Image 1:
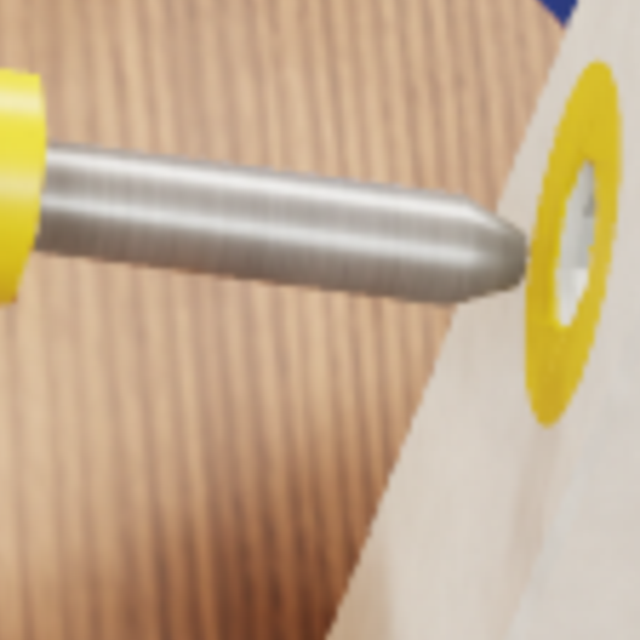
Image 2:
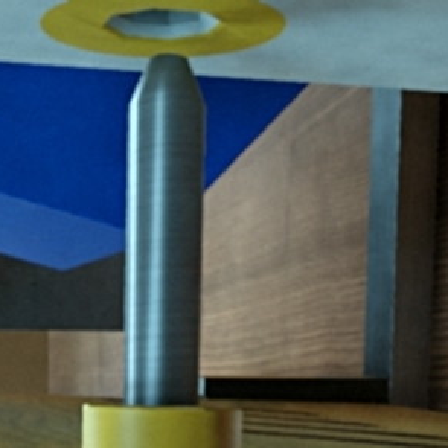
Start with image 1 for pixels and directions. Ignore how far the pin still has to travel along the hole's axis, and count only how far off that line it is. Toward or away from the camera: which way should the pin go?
Away from the camera
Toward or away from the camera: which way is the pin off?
Toward the camera
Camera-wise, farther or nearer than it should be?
Nearer
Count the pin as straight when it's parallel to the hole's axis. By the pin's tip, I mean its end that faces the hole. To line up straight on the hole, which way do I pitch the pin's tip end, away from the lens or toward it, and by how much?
Toward the lens, 2°
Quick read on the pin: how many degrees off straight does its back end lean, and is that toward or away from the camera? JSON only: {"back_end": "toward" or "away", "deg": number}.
{"back_end": "toward", "deg": 2}
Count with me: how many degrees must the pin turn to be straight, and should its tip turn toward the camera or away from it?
2 degrees, toward the camera.
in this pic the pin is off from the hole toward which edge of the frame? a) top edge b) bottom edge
b
